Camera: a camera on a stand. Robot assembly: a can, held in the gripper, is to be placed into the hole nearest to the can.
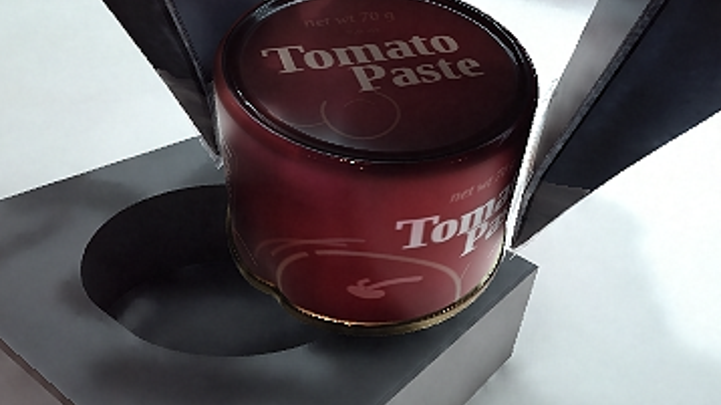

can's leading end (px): [369, 222]
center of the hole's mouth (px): [237, 256]
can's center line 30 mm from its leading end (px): [378, 102]
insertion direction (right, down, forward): [-0.19, 0.85, 0.50]
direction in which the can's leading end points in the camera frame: [-0.13, 0.70, 0.70]
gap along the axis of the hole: 9.8 mm
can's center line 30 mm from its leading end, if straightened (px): [391, 81]
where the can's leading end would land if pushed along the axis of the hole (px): [363, 261]
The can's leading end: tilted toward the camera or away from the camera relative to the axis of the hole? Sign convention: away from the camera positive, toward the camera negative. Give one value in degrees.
14
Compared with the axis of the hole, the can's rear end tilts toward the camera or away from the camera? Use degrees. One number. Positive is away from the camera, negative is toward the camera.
-14
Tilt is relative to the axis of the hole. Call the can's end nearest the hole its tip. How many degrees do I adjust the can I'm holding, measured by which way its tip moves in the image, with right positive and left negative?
-5°
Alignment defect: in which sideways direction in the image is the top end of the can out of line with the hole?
Left
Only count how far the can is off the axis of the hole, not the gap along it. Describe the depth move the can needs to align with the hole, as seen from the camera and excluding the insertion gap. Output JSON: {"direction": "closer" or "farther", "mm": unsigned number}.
{"direction": "closer", "mm": 1.9}
